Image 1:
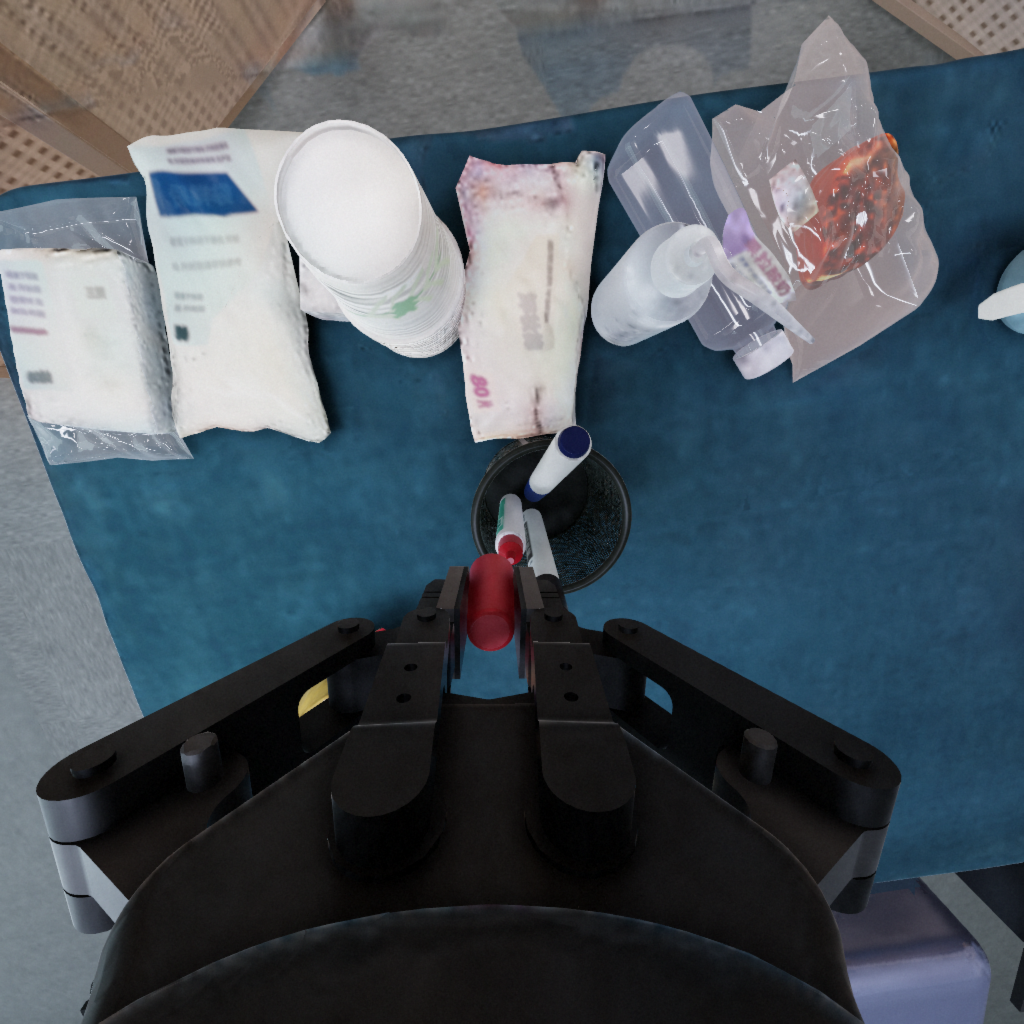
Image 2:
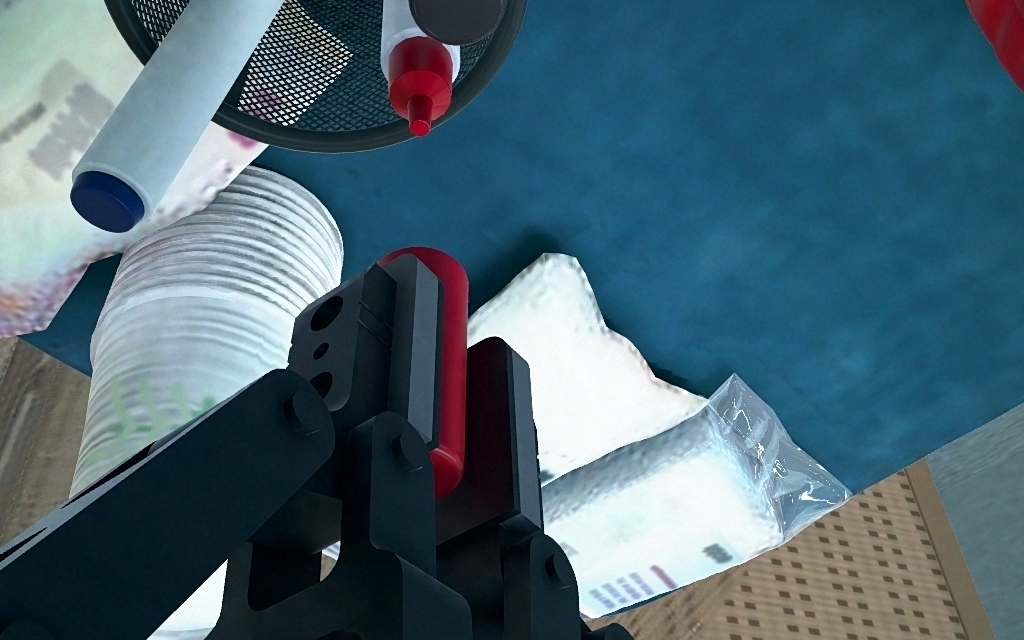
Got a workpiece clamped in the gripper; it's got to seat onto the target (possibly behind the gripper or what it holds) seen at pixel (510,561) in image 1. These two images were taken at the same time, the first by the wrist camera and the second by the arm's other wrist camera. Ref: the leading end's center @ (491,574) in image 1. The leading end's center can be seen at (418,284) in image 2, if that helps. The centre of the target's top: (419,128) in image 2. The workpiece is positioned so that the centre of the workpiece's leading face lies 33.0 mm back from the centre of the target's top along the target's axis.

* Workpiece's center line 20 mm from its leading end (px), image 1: (491,596)
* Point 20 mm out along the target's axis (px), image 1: (512,577)
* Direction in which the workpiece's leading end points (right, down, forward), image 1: [-0.04, -0.26, 0.97]
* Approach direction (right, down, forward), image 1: [-0.04, -0.23, 0.97]
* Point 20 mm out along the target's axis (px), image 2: (416,190)
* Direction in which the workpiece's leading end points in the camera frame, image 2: [-0.05, -0.67, 0.74]
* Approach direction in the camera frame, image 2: [-0.03, -0.68, 0.74]
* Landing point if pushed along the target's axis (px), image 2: (423,175)
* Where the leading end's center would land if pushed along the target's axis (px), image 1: (492,547)
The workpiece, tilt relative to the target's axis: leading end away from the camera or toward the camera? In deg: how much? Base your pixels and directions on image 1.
1° toward
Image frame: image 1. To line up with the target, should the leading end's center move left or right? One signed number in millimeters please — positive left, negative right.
-8.4
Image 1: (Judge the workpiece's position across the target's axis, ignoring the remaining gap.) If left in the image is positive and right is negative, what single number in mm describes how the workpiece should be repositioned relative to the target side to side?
-8.4 mm
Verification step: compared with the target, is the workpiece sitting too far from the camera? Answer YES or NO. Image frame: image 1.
NO
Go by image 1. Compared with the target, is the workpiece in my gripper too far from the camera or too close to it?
It's too close to the camera.
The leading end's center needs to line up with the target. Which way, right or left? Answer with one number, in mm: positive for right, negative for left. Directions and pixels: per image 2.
-1.0
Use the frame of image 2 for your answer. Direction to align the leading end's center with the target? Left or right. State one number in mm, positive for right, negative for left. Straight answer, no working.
-1.0
